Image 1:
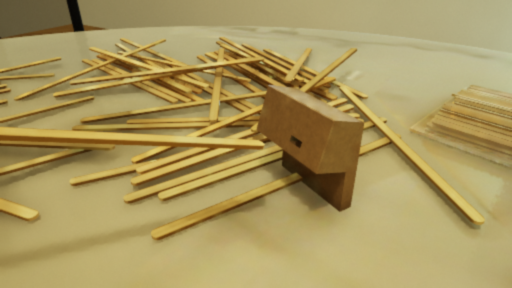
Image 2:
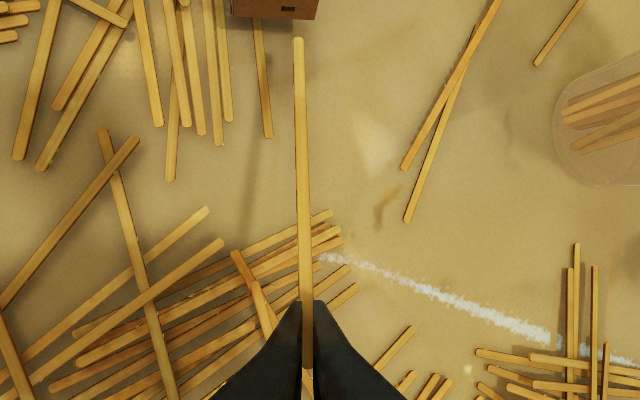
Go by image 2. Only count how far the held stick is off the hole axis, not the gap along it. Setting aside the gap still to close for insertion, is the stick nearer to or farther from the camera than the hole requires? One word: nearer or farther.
farther

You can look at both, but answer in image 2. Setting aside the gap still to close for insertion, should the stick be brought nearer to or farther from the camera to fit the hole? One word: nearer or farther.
nearer

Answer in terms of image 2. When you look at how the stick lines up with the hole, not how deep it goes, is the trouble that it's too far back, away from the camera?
Yes

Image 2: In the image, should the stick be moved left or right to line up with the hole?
Left

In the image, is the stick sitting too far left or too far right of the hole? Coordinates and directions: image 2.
Right

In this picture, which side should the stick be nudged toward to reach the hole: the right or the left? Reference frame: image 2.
It should be nudged toward the left.

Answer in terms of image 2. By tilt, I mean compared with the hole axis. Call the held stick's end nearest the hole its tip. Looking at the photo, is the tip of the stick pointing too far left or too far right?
It's pointing too far right.

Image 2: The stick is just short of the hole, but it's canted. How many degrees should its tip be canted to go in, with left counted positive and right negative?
+6°

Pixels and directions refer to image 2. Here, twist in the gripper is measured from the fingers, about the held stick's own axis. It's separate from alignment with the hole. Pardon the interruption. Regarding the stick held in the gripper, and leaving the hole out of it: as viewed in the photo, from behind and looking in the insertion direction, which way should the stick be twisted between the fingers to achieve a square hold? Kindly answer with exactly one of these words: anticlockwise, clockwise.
anticlockwise

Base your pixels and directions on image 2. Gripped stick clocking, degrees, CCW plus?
-10°
